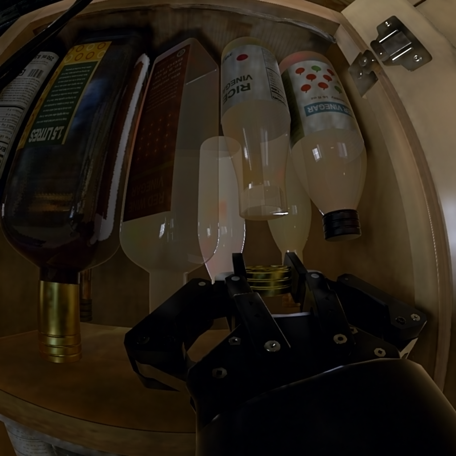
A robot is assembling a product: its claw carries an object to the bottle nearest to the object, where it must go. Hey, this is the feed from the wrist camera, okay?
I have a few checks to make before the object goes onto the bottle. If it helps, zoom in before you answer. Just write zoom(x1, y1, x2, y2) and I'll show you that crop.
zoom(180, 160, 320, 300)
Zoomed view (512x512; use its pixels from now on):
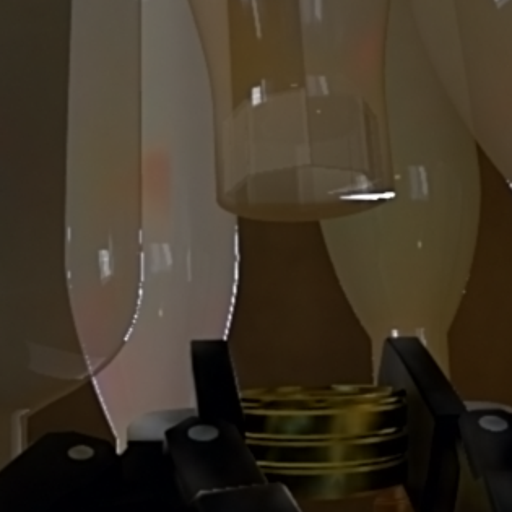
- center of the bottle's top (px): (305, 196)
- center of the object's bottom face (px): (316, 391)
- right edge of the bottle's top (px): (395, 191)
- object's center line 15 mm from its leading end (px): (317, 469)
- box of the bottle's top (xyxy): [215, 166, 394, 221]
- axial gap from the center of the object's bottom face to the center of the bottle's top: 33.6 mm
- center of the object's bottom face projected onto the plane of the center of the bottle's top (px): (307, 219)
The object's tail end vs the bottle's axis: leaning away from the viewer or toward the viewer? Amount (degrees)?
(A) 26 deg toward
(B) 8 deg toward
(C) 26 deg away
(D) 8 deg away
D
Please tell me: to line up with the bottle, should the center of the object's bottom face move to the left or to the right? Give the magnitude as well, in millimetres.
left, 0.1 mm
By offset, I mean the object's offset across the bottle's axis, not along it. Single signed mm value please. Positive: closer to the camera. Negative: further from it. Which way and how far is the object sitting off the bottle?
-14.8
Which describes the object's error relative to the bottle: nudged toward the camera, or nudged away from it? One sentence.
It's nudged away from the camera.
